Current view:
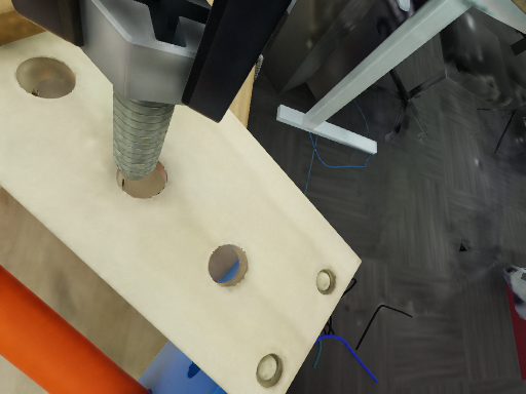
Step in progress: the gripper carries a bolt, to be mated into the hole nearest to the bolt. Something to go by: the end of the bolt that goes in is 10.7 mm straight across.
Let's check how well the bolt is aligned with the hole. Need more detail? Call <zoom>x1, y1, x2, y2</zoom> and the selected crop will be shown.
<zoom>30, 60, 200, 230</zoom>
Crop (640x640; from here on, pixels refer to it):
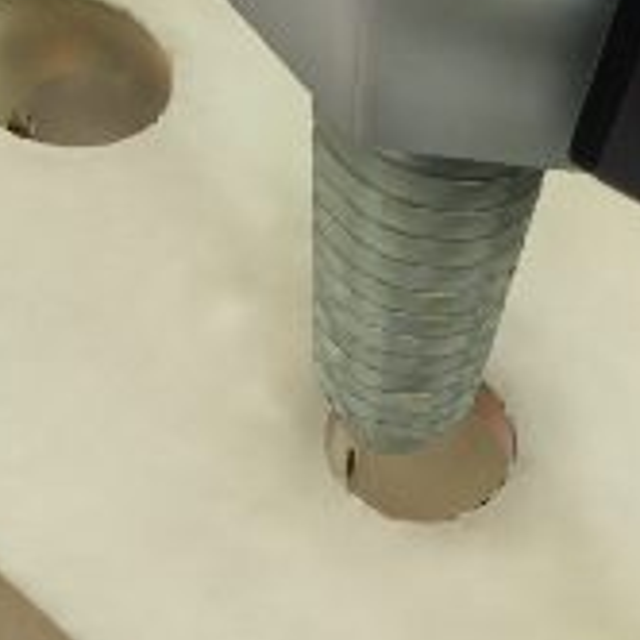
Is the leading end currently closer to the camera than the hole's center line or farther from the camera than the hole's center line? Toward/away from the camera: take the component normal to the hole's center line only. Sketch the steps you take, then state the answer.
Leading end at [392, 417], hole at [424, 440]
Gap along the axis ≈ 3.1 mm
Pushed straight in, it lands at [395, 428]
Its miss has a component of 15.8 px farther from the camera
Scale that way ≈ 11.39 px/mm
Offset = 15.8 / 11.39 = 1.4 mm
Answer: Farther
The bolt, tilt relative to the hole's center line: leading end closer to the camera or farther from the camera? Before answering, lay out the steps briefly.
Leading end at [392, 417]
30 mm back along its center line: [430, 172]
If it were straight, that would be at [341, 235]
The difference has a component of 66.6 px farther from the camera
At about 17.8 px/mm, that's 66.6 / 17.8 = 3.7 mm
Its top leans asin(3.7 / 30) = 7° that way, so its leading end points closer to the camera
Answer: Closer
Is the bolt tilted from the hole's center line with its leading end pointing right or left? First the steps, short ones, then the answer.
Leading end at [392, 417]
30 mm back along its center line: [430, 172]
If it were straight, that would be at [341, 235]
The difference has a component of 103.9 px right
At about 21.11 px/mm, that's 103.9 / 21.11 = 4.9 mm
Its top leans asin(4.9 / 30) = 9° that way, so its leading end points left
Answer: Left
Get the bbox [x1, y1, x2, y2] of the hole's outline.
[329, 362, 512, 520]
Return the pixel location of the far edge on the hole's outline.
[406, 363]
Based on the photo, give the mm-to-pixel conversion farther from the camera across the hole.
11.3
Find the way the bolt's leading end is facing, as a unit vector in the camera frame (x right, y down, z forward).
[-0.50, 0.36, 0.79]
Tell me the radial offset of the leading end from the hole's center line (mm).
2.4 mm
